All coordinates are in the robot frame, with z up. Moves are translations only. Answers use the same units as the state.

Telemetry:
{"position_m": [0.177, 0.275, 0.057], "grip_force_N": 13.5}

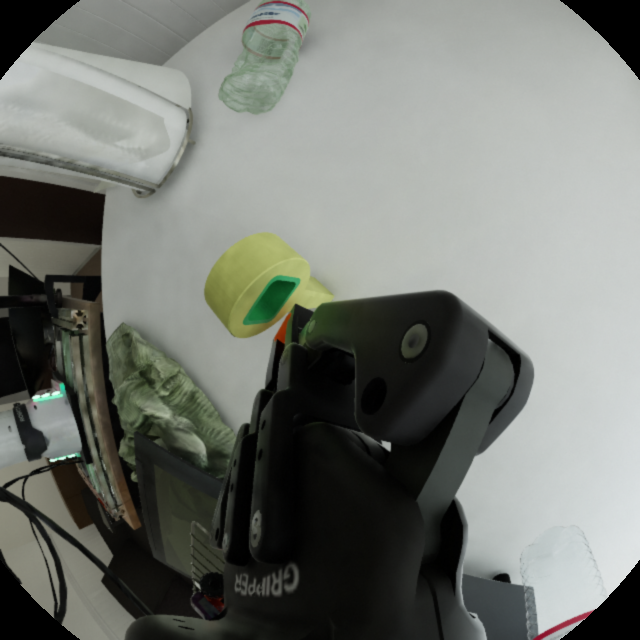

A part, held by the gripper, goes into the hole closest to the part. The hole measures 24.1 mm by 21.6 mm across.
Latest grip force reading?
13.5 N
